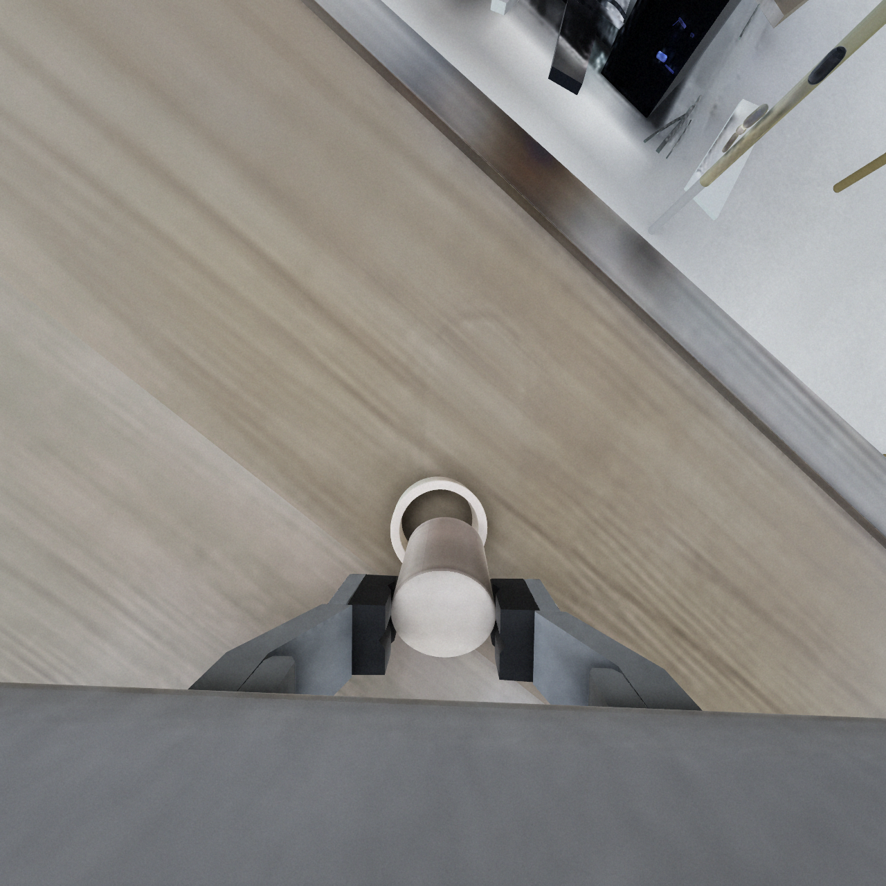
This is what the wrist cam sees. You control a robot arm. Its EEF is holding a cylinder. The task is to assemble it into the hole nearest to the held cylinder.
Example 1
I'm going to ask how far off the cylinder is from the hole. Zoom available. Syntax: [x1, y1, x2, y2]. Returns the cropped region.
[300, 420, 530, 650]
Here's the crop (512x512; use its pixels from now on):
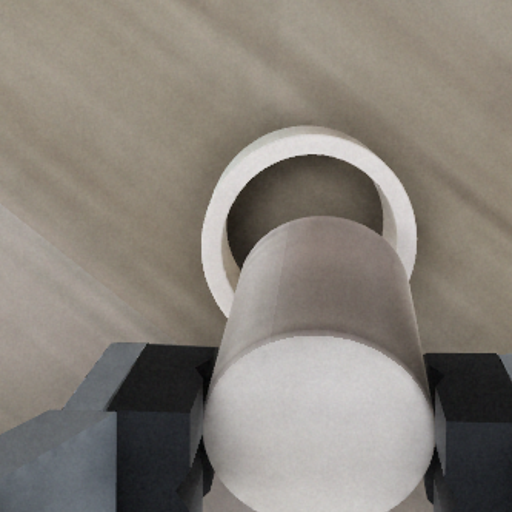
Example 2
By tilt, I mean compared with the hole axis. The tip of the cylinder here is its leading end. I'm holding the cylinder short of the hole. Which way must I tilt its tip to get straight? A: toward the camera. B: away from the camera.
B
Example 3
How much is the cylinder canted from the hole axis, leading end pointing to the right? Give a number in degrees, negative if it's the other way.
+10
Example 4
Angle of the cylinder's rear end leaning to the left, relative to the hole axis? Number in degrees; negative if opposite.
+10
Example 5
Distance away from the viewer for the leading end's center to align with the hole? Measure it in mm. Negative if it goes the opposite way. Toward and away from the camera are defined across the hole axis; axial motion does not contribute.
-5.7
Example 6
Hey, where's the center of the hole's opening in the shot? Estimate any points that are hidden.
(311, 244)
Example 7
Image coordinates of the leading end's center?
(323, 291)
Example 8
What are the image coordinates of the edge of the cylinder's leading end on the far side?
(345, 362)
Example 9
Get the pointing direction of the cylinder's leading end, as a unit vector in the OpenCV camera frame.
[0.03, -0.22, 0.97]
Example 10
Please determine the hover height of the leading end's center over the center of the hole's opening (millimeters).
8.1 mm
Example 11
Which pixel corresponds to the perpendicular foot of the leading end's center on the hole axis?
(315, 259)
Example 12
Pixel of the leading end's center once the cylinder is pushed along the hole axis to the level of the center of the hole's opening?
(319, 274)
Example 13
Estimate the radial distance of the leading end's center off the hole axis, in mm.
5.7 mm
